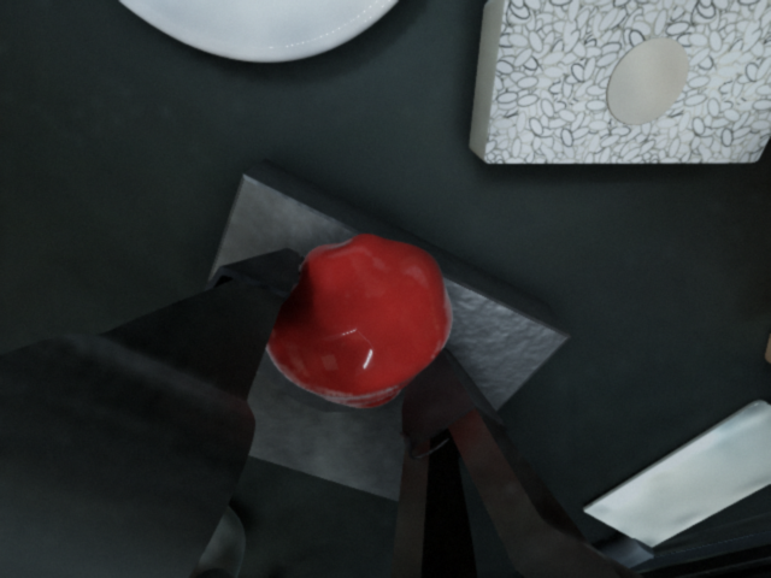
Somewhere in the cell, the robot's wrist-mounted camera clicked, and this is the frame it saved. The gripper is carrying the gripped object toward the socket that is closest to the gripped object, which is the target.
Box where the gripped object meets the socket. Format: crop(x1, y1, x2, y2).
crop(110, 140, 540, 570)
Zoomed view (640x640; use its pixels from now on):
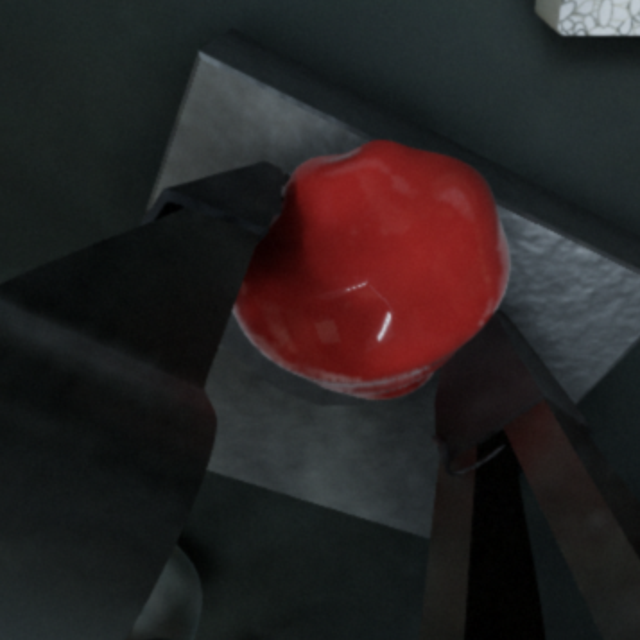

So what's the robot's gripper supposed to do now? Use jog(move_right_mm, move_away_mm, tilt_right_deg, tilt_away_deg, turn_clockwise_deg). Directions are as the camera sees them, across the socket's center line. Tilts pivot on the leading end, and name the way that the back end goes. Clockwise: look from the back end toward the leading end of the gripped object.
jog(-8.5, 23.4, -6, 2, 0)
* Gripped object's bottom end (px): (374, 267)
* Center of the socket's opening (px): (325, 321)
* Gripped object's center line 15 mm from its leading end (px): (378, 314)
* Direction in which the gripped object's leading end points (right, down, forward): [-0.10, -0.49, 0.87]
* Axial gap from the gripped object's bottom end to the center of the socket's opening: 8.5 mm
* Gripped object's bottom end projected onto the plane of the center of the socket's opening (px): (377, 244)
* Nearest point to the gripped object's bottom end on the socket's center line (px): (320, 347)
